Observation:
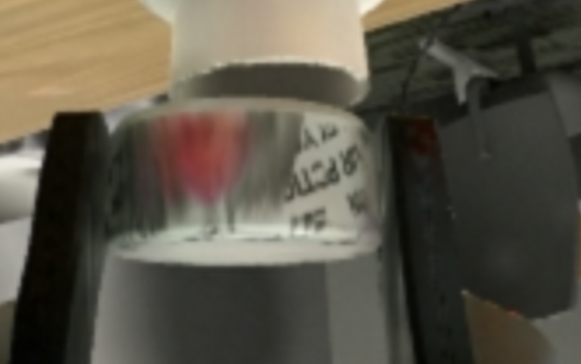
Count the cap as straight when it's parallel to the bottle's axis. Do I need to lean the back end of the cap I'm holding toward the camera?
Yes.
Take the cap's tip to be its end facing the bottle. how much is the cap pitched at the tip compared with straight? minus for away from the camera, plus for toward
+4°
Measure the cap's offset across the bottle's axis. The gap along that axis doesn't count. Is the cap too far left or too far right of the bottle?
left
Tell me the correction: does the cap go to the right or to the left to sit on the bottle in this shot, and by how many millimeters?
To the right, 4.7 millimeters
